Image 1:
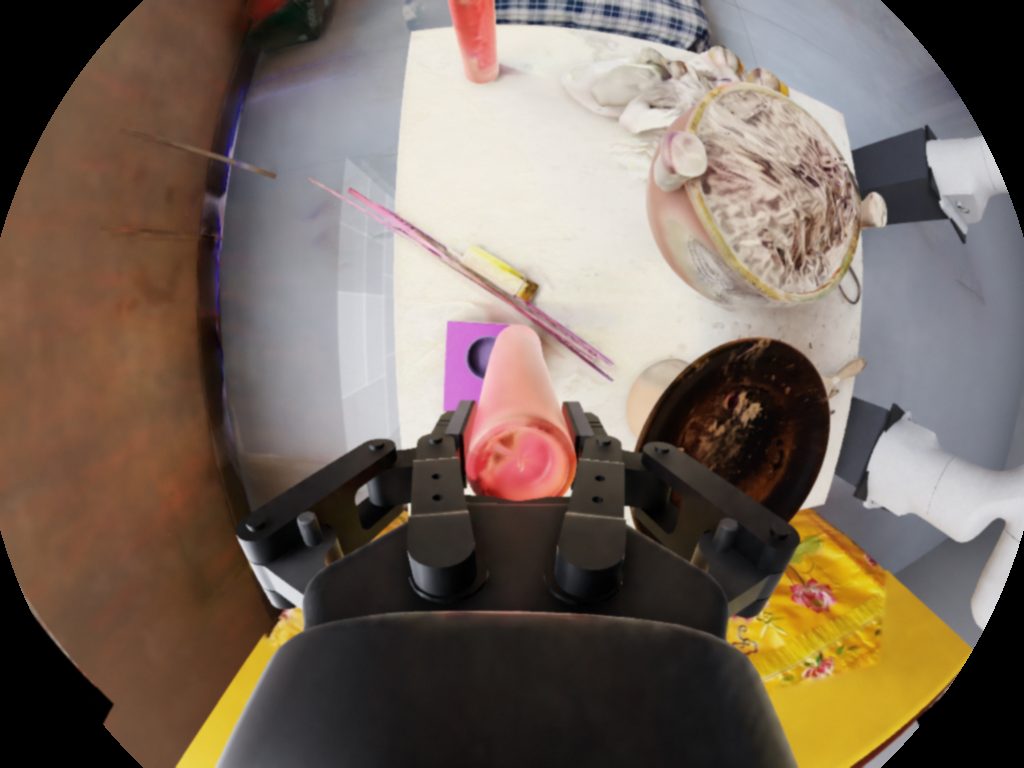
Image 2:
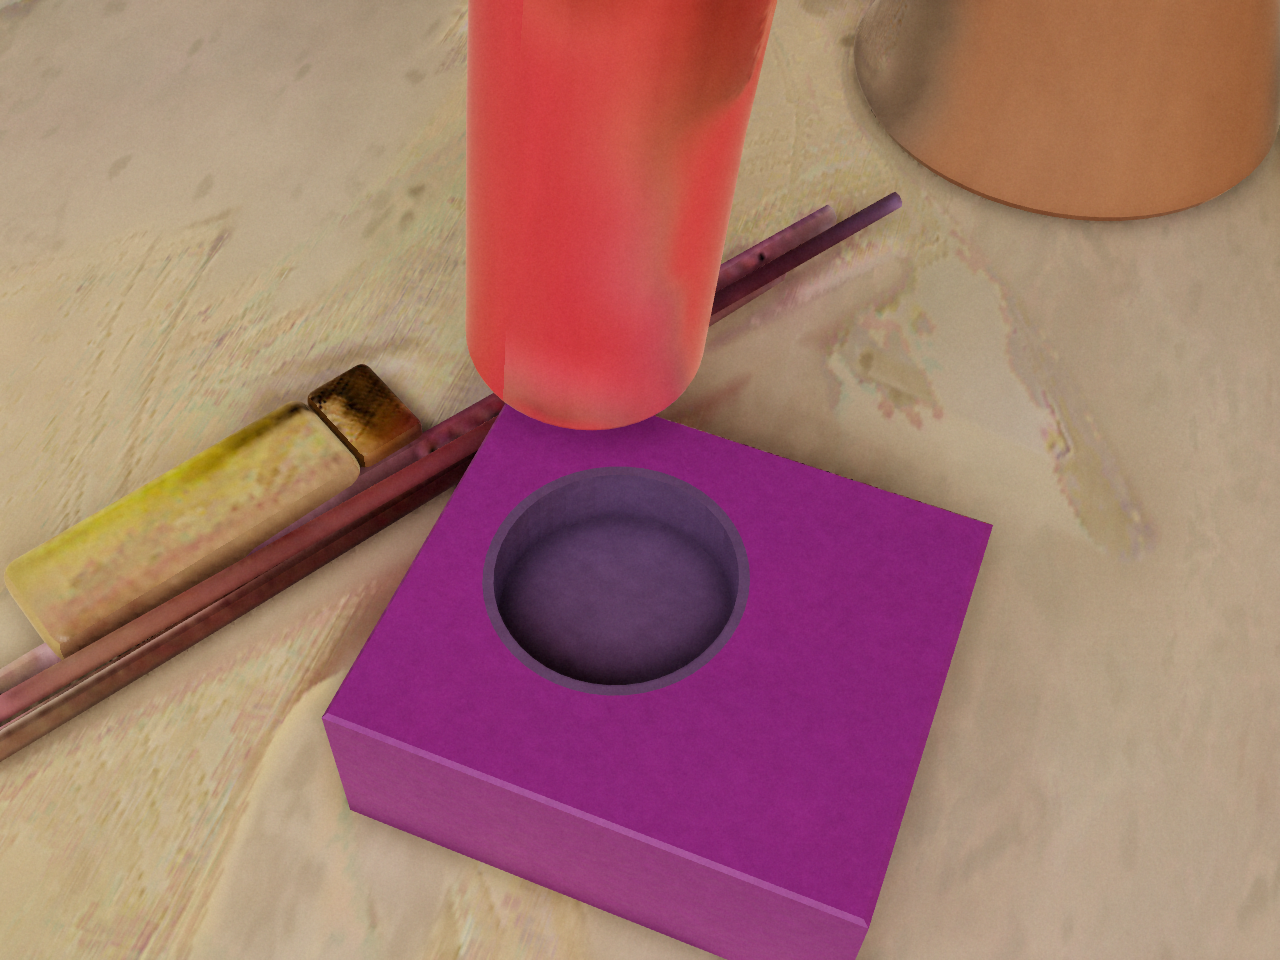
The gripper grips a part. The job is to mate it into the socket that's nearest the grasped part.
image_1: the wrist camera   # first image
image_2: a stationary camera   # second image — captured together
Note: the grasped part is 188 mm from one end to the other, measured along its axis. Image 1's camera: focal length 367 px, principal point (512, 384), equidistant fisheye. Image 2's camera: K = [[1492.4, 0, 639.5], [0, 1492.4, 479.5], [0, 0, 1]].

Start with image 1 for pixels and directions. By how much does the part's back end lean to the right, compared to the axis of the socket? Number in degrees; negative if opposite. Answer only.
0

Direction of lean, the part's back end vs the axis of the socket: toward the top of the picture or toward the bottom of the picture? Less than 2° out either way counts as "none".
down

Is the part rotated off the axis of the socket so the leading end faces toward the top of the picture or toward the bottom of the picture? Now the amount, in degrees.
up, 5°

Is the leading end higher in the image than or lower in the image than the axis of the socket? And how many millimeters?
higher, 13 mm

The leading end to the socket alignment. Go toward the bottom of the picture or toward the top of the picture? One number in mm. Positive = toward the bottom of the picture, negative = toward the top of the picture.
13

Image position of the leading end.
(518, 346)

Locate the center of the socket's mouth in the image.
(488, 358)

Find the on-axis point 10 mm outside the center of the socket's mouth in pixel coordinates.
(488, 360)

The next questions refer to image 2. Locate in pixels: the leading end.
(586, 337)

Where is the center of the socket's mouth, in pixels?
(617, 574)

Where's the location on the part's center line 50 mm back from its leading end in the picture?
(617, 83)

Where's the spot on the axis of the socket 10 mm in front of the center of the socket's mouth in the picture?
(618, 538)

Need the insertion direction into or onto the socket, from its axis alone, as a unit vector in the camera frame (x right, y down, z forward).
[-0.03, 0.59, 0.81]

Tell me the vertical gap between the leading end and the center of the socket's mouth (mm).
24 mm

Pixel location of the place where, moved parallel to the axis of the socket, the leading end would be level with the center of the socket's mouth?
(586, 431)

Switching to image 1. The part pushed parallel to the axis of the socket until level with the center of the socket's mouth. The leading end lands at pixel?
(517, 343)

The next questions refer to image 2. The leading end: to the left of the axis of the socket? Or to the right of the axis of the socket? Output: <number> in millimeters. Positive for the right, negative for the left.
-5

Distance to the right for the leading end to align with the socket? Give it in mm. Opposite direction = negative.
5

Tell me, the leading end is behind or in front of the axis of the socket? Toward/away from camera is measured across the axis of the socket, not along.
behind
